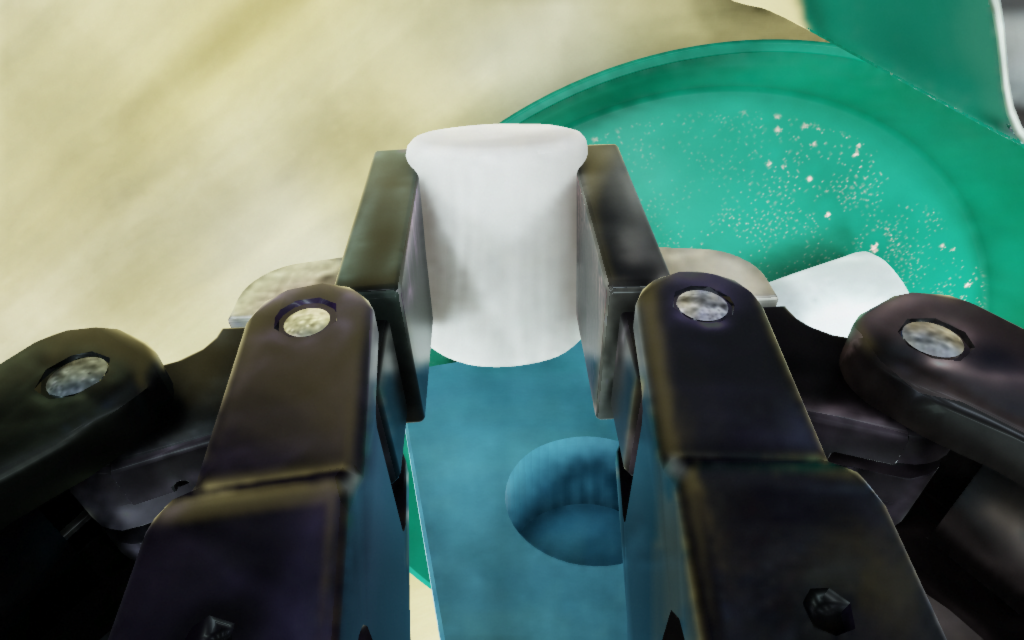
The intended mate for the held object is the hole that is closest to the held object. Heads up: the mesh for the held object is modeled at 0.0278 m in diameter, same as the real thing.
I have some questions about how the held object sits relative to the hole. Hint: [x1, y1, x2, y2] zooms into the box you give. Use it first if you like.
[270, 0, 900, 630]
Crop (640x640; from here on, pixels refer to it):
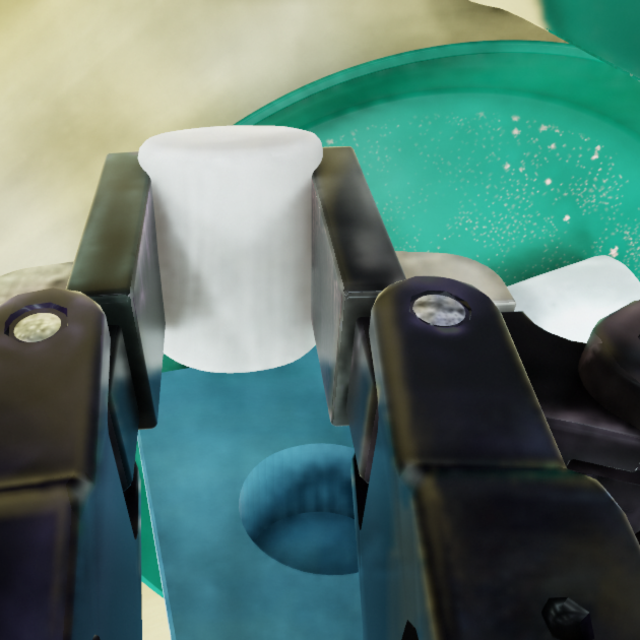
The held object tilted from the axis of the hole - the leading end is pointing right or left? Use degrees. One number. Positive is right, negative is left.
0
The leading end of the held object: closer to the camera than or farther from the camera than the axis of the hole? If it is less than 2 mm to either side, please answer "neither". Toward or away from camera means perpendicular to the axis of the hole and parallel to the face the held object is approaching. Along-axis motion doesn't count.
farther
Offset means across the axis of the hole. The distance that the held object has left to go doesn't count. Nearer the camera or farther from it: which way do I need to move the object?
Nearer the camera.
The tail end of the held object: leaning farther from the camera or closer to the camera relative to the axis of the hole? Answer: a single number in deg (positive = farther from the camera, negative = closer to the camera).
5
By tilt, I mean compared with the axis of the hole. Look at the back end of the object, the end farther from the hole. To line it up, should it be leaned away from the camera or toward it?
Toward it
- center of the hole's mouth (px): (325, 501)
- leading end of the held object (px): (238, 337)
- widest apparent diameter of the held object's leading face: 165 px
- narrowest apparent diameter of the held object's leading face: 72 px
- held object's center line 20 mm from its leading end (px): (233, 219)
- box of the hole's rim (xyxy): [238, 443, 414, 575]
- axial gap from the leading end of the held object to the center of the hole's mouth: 31.1 mm
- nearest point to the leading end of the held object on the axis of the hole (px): (330, 357)
